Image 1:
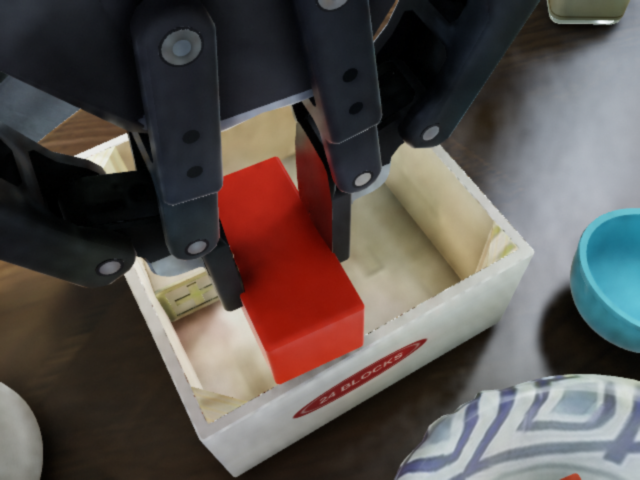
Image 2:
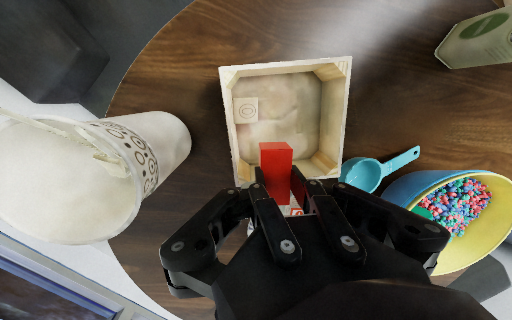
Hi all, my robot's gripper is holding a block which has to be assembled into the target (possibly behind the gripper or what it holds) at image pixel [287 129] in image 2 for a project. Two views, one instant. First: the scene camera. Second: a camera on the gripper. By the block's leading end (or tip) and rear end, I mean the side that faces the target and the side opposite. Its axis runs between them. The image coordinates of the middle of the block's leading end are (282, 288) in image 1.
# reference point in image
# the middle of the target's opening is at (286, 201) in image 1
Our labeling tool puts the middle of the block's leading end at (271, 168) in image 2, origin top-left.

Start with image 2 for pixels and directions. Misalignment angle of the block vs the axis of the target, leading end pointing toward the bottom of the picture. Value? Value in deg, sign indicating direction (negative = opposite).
0.8

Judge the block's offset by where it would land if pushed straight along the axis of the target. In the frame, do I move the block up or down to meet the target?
up

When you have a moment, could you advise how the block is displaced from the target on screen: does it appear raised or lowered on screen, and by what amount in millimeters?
Lowered, 40.1 mm

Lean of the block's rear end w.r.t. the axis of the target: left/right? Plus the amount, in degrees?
right, 0.9 degrees

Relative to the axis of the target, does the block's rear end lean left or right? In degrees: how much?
right, 0.9 degrees
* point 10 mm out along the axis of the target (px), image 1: (284, 186)
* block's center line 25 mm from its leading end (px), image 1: (274, 248)
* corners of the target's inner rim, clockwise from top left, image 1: (82, 159), (341, 45), (518, 249), (207, 425)
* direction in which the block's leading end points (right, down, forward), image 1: [0.04, 0.53, 0.85]
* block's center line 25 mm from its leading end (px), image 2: (275, 177)
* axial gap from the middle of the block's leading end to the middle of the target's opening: 0.0142 m
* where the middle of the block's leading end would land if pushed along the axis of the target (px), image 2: (270, 163)
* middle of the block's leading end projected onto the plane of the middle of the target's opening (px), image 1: (286, 306)

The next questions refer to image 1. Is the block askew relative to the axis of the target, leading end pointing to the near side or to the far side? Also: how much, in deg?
near side, 1.0 degrees

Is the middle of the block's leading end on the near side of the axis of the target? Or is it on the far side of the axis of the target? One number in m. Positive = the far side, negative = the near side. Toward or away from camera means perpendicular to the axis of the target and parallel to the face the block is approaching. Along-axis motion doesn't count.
-0.0432

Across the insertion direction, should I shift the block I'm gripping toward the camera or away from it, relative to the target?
I should shift it away from the camera.
